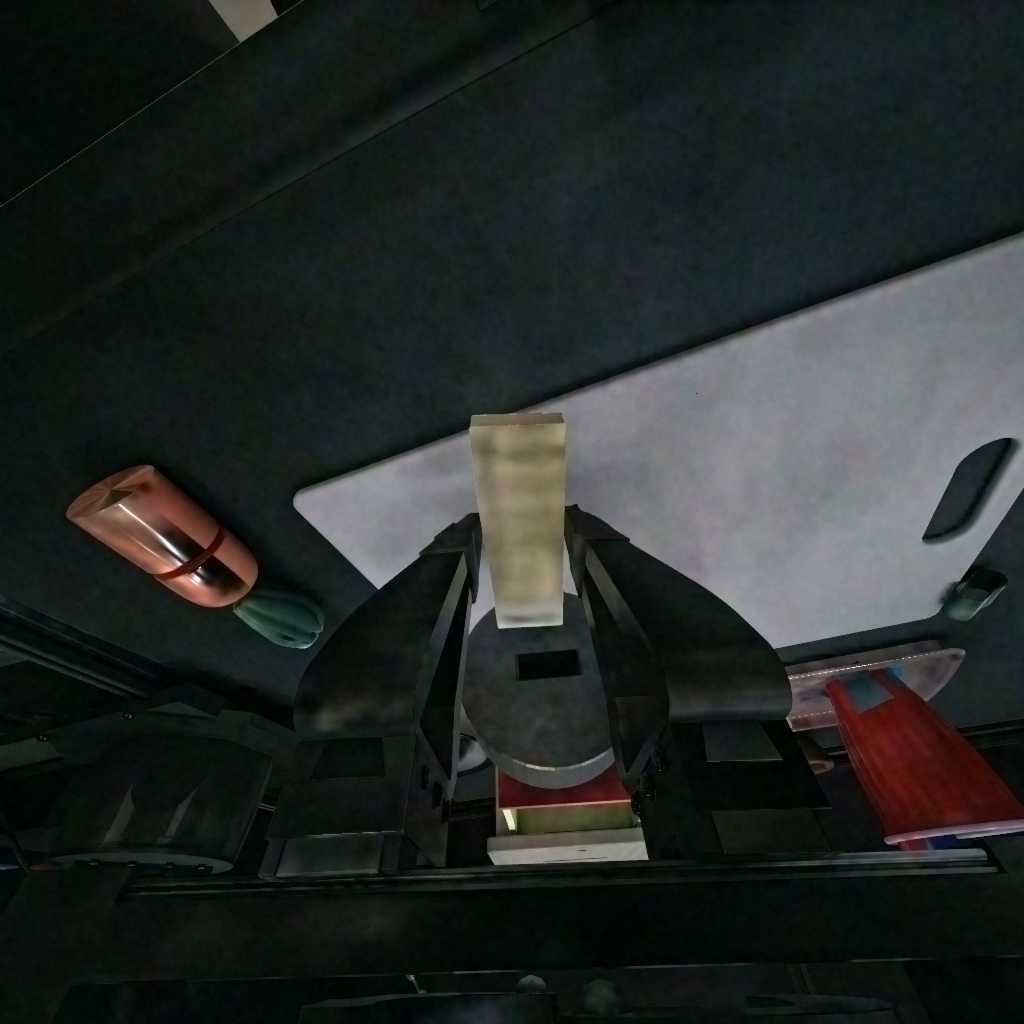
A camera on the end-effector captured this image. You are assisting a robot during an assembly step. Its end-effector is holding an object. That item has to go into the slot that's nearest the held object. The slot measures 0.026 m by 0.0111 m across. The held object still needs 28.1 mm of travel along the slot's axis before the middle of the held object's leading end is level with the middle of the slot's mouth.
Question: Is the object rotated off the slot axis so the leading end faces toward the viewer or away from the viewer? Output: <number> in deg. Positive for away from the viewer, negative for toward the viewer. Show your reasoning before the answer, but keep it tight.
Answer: If it were straight, the object would be seen about 32° from end-on
It's seen about 44° from end-on
Its back end leans 44 - 32 = 12° away from the viewer, so its leading end points toward the viewer
Answer: -12
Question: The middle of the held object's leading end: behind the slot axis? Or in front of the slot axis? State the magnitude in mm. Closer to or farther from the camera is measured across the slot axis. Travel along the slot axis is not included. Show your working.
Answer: Leading end at (529, 617), slot at (548, 664)
Gap along the axis ≈ 28.1 mm
Pushed straight in, it lands at (532, 653)
Its miss has a component of 11.2 px away from the viewer
Scale that way ≈ 2.22 px/mm
Offset = 11.2 / 2.22 = 5.0 mm
Answer: 5.0 mm behind
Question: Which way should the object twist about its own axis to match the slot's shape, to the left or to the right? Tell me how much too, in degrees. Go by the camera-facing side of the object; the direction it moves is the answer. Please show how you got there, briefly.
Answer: Across its leading end, its midline runs from (498, 619) to (561, 615)
Matched to the slot, that would run from (498, 620) to (561, 615)
So it's rolled about 2° to the left
Answer: 2 degrees right
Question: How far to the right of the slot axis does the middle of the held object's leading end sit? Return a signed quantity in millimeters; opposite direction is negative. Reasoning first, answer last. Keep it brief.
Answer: Leading end at (529, 617), slot at (548, 664)
Gap along the axis ≈ 28.1 mm
Pushed straight in, it lands at (532, 653)
Its miss has a component of 15.3 px to the left
Scale that way ≈ 2.33 px/mm
Offset = 15.3 / 2.33 = 6.6 mm
Answer: -6.6
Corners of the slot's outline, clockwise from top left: (516, 654), (576, 649), (581, 674), (518, 679)
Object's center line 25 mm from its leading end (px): (526, 567)
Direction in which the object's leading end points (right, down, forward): [0.07, 0.86, 0.51]
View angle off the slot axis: 26 degrees
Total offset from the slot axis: 8.3 mm
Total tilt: 11 degrees
